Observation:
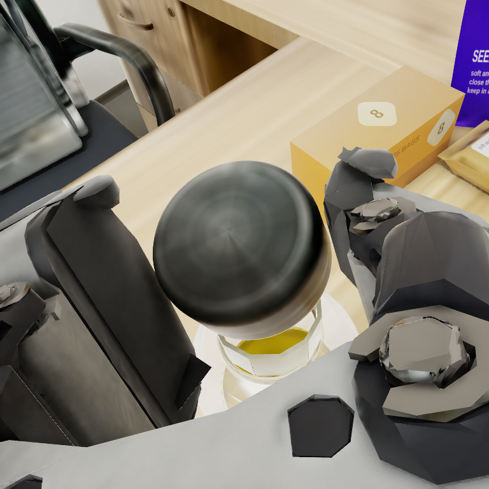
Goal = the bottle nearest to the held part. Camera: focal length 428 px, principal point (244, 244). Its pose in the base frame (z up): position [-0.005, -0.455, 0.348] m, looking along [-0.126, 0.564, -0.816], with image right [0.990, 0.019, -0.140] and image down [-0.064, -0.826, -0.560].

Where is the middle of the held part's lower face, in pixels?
(252, 261)
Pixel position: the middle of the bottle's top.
(264, 304)
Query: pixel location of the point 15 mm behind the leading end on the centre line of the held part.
(234, 239)
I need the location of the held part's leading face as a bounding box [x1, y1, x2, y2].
[181, 192, 332, 340]
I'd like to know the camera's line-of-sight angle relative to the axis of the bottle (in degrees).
27°
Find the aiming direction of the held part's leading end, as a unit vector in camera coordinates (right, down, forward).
[0.31, 0.39, 0.87]
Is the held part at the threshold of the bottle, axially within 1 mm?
No
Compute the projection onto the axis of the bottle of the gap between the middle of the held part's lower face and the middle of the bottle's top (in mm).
26.1 mm
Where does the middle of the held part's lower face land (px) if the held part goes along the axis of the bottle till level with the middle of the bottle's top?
(263, 305)
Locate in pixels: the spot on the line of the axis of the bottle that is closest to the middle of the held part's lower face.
(255, 260)
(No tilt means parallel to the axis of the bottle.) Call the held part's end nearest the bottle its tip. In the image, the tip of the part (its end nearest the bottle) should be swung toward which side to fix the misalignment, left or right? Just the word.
left
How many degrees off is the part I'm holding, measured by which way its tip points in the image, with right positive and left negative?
11°
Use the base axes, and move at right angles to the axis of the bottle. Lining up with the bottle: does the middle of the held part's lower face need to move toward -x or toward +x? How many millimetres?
+x, 0.6 mm
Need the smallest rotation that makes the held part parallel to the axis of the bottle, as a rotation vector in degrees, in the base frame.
[-10, 10, 0]
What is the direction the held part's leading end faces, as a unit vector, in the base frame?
[0.17, 0.18, -0.97]
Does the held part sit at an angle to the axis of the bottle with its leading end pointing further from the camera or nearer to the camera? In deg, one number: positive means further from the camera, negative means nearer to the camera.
8
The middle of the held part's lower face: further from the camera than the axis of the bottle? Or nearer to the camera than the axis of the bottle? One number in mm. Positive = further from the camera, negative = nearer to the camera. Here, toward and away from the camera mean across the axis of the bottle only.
-0.1
